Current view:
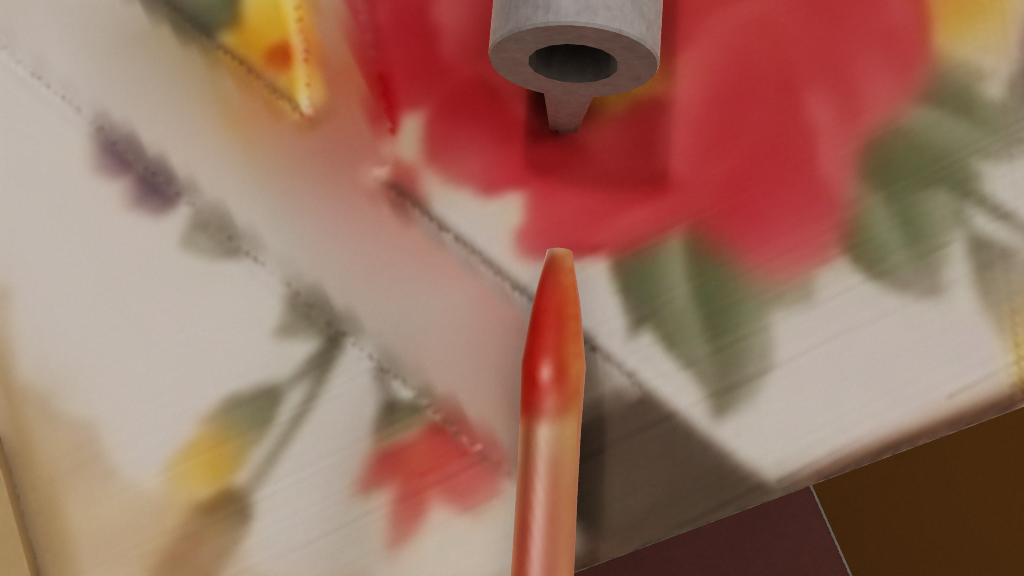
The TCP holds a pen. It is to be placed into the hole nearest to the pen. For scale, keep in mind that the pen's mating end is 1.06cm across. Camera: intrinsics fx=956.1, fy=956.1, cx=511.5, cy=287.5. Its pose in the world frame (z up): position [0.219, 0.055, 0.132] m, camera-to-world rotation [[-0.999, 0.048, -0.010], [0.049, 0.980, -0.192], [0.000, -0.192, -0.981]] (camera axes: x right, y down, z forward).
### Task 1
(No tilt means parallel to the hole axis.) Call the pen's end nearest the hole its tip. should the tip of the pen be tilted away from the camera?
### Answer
no
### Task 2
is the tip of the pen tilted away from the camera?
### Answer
yes
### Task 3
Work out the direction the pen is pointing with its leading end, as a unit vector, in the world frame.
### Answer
[-0.11, -0.99, -0.04]
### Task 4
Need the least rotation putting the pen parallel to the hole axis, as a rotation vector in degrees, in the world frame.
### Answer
[-2, 0, -1]
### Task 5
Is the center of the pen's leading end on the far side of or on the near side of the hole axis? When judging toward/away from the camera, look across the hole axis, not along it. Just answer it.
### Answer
far side
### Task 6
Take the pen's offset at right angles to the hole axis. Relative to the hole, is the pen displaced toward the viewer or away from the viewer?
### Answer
Away from the viewer
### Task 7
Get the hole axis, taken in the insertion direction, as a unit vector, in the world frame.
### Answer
[-0.13, -0.99, 0.00]
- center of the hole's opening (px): (573, 64)
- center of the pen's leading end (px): (559, 251)
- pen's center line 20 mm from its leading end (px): (553, 367)
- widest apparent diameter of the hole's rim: 90 px
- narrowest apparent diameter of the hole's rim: 38 px
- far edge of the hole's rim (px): (571, 82)
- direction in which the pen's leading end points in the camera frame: [0.06, -0.97, 0.23]
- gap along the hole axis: 33 mm
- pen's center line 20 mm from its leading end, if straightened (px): (550, 368)
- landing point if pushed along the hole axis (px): (573, 70)
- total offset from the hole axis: 3 mm
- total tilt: 3°
